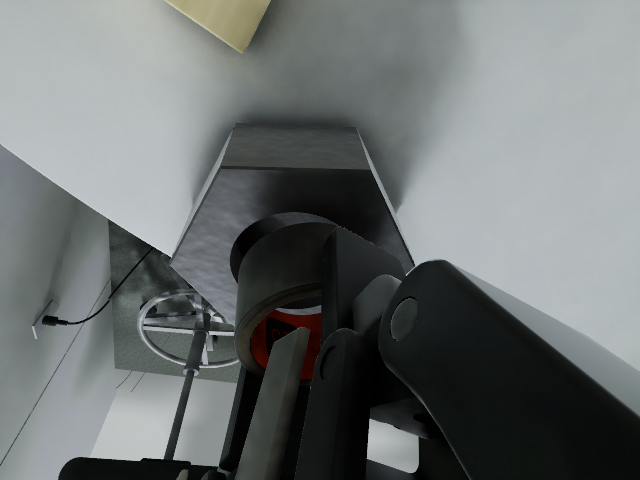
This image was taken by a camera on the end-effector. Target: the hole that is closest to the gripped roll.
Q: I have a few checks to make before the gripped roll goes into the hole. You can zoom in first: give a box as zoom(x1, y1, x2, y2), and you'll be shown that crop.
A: zoom(120, 140, 380, 400)
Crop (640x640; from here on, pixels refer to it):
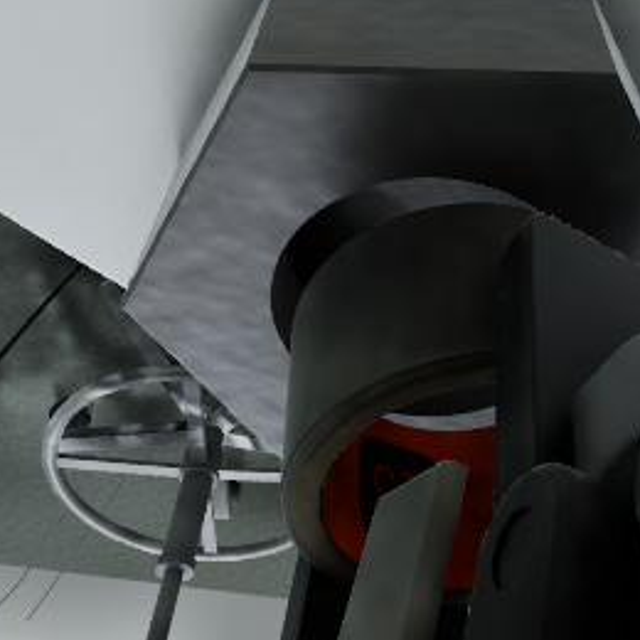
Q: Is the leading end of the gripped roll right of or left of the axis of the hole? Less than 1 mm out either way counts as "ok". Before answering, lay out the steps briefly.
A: Leading end at (463, 338), hole at (430, 310)
Gap along the axis ≈ 10.0 mm
Pushed straight in, it lands at (462, 290)
Its miss has a component of 31.4 px right
Scale that way ≈ 6.87 px/mm
Offset = 31.4 / 6.87 = 4.6 mm
Final answer: right
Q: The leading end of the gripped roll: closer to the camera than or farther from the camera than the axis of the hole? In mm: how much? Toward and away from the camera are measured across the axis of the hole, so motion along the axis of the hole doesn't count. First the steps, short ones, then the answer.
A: Leading end at (463, 338), hole at (430, 310)
Gap along the axis ≈ 10.0 mm
Pushed straight in, it lands at (462, 290)
Its miss has a component of 19.1 px closer to the camera
Scale that way ≈ 5.15 px/mm
Offset = 19.1 / 5.15 = 3.7 mm
Final answer: closer, 3.7 mm
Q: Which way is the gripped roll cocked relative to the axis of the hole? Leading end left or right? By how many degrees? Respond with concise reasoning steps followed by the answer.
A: Leading end at (463, 338)
20 mm back along its center line: (480, 455)
If it were straight, that would be at (467, 456)
The difference has a component of 13.2 px right
At about 8.46 px/mm, that's 13.2 / 8.46 = 1.6 mm
Its tail end leans asin(1.6 / 20) = 5° that way, so its leading end points left
Final answer: left, 5 degrees
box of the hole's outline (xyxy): [271, 177, 587, 416]
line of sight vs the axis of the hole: 42 degrees
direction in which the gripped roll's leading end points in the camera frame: [-0.13, -0.61, 0.78]
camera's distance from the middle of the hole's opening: 13.1 cm
